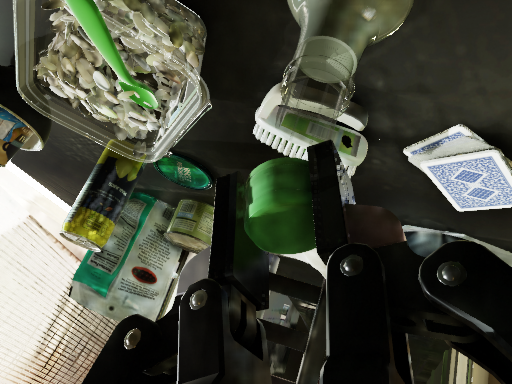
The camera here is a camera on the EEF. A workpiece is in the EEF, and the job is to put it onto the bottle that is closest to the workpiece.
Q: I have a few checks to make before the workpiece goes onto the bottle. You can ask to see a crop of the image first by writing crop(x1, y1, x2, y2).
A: crop(200, 100, 430, 330)
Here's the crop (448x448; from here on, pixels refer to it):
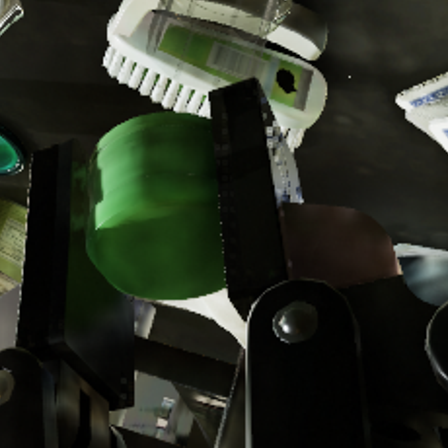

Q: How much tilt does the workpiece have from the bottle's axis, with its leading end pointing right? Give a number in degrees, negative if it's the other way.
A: -15

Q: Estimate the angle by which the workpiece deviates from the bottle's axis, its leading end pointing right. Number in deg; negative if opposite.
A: -15

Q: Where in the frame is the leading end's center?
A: (168, 167)

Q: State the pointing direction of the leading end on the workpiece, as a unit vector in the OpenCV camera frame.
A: [0.01, -0.75, 0.67]

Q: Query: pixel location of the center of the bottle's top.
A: (201, 57)

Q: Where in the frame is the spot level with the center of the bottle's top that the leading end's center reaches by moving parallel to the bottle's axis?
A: (201, 65)

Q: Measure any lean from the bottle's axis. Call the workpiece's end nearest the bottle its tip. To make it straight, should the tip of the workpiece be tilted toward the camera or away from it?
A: The tip should be tilted 18° toward the camera.

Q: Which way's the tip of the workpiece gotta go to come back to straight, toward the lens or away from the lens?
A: Toward

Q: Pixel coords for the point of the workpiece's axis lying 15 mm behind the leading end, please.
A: (171, 242)

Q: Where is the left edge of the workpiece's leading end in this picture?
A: (90, 157)

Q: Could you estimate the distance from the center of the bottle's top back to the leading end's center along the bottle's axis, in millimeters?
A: 21 mm

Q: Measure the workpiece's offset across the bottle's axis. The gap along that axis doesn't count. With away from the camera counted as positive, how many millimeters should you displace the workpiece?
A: -2 mm

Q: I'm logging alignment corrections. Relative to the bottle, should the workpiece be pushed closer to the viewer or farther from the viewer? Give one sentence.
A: It should be pushed closer to the viewer.
